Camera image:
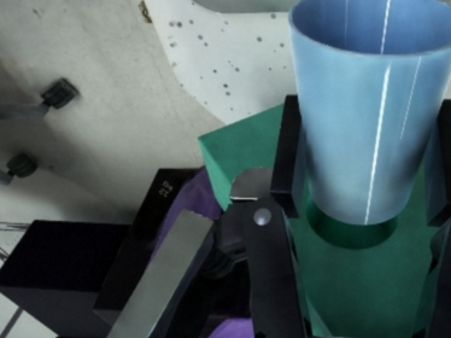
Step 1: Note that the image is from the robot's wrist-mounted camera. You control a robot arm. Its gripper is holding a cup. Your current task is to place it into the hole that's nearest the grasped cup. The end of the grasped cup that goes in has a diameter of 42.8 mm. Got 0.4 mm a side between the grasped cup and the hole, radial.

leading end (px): [358, 188]
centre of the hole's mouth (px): [352, 208]
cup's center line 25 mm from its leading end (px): [364, 135]
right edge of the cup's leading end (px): [409, 193]
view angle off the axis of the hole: 37.4°
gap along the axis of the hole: 31.0 mm
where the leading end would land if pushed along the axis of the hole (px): [353, 233]
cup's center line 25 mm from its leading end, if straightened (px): [364, 140]

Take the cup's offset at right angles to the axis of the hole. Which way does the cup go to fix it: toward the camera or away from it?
Away from the camera, 13.6 mm.

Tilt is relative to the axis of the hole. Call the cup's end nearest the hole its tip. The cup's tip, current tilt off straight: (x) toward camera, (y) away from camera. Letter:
x

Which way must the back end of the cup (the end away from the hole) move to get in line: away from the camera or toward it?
Toward it
